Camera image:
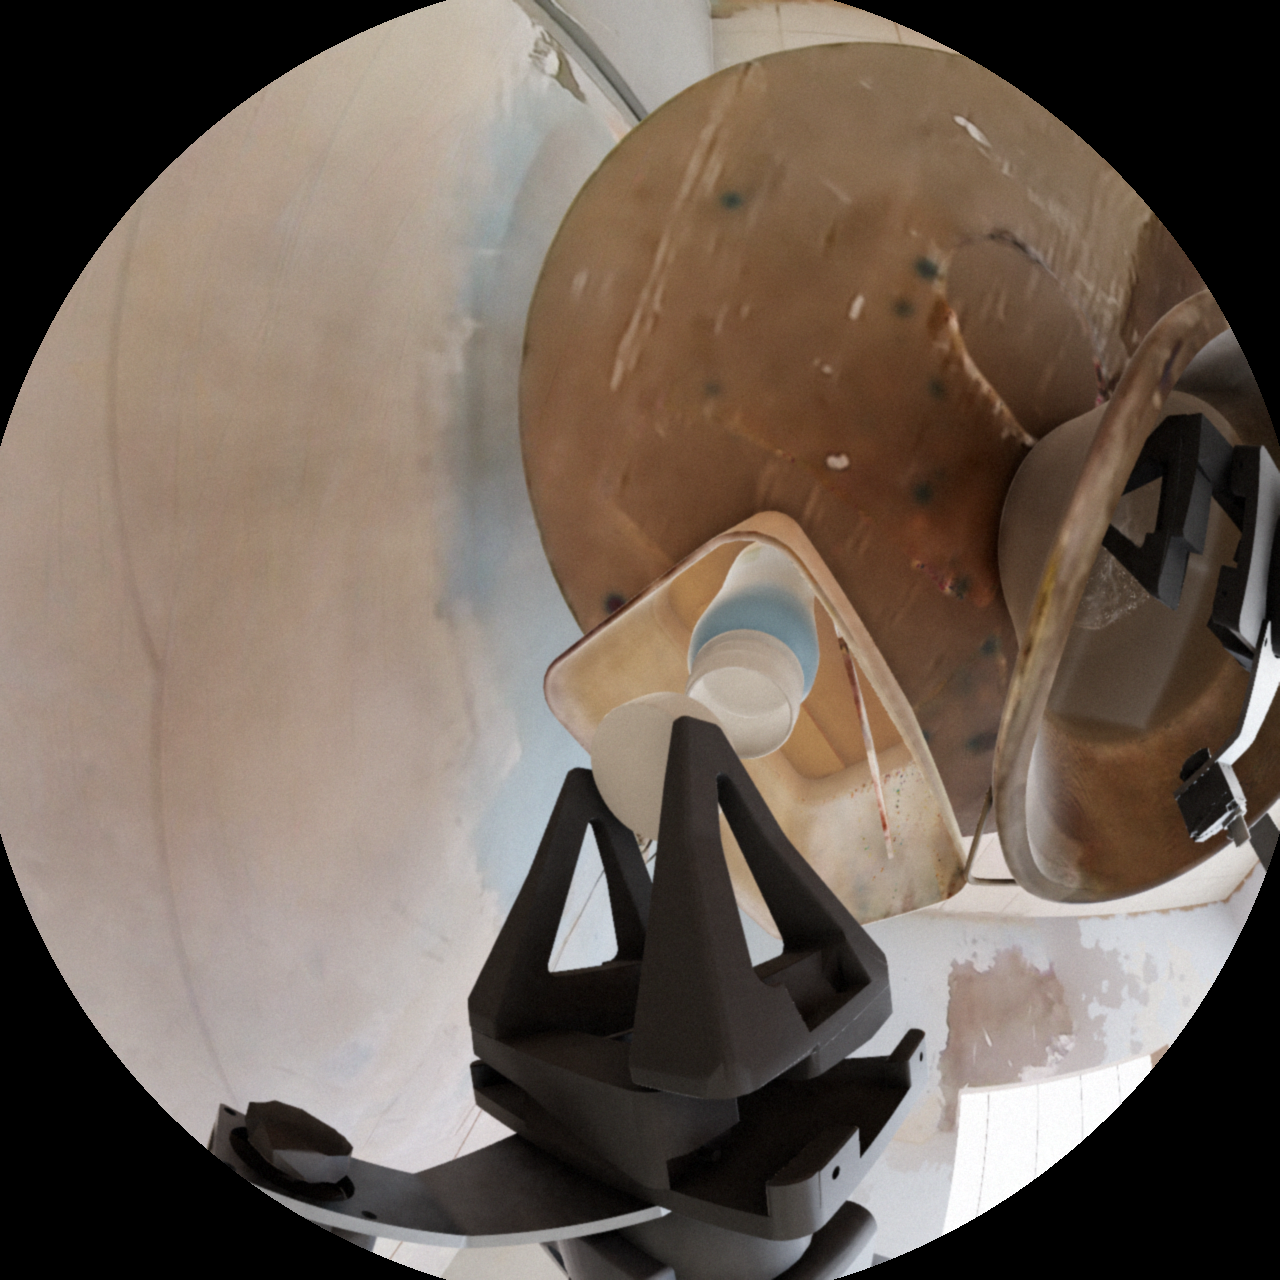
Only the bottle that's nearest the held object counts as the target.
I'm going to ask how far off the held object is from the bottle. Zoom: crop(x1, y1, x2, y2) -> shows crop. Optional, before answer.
crop(540, 520, 900, 880)
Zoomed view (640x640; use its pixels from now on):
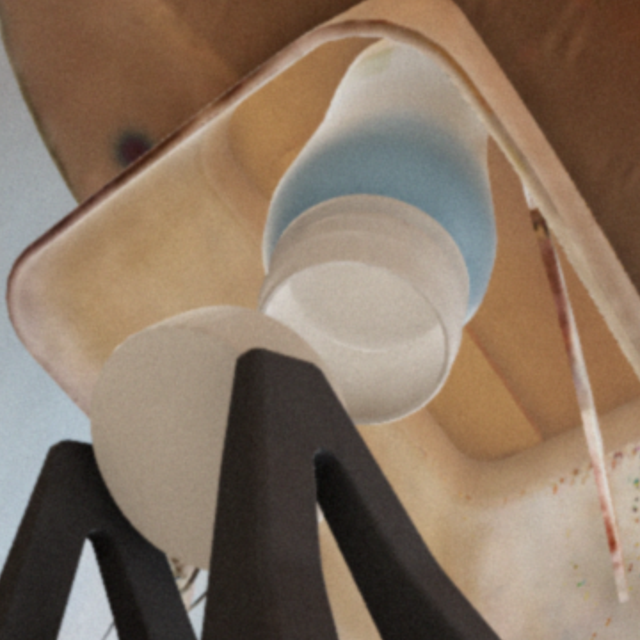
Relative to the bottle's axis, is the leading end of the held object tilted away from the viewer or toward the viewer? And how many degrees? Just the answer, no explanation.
11° away
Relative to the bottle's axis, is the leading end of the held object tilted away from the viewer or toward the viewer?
away
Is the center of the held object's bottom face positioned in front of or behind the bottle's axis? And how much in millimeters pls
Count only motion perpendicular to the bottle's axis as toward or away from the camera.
11 mm behind
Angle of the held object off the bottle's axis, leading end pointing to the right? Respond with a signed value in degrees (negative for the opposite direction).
19
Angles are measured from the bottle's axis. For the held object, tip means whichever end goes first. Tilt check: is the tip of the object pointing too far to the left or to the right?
right
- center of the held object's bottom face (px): (238, 425)
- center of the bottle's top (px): (351, 348)
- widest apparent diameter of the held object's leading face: 247 px
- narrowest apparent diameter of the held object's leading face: 197 px
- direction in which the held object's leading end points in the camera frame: [0.58, -0.13, 0.80]
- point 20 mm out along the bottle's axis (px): (329, 423)
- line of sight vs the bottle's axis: 36°
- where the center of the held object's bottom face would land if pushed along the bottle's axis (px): (262, 371)
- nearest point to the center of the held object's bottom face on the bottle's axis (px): (335, 403)
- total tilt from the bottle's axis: 22°
